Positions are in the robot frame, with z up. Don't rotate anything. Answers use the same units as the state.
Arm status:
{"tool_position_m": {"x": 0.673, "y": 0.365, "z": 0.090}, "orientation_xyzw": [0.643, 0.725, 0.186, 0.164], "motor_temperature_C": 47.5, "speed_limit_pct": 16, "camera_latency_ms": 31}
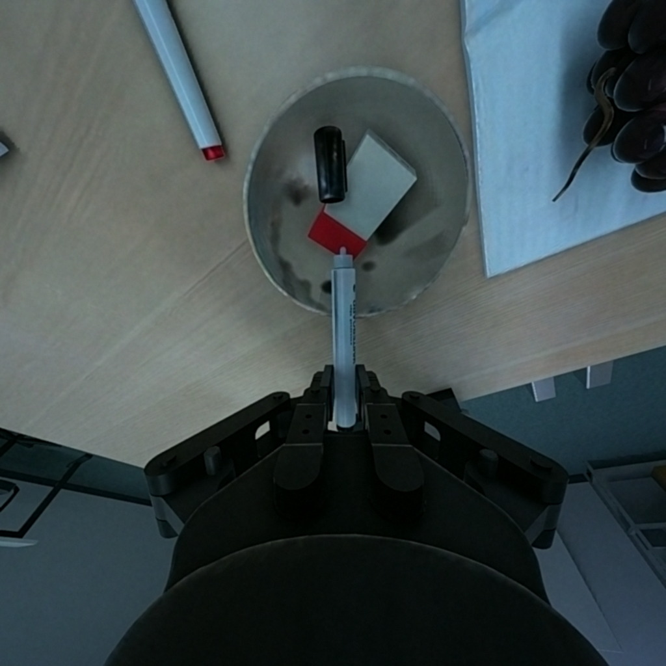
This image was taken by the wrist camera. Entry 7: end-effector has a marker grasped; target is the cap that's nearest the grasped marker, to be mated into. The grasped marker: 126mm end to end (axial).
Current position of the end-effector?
{"x": 0.673, "y": 0.365, "z": 0.090}
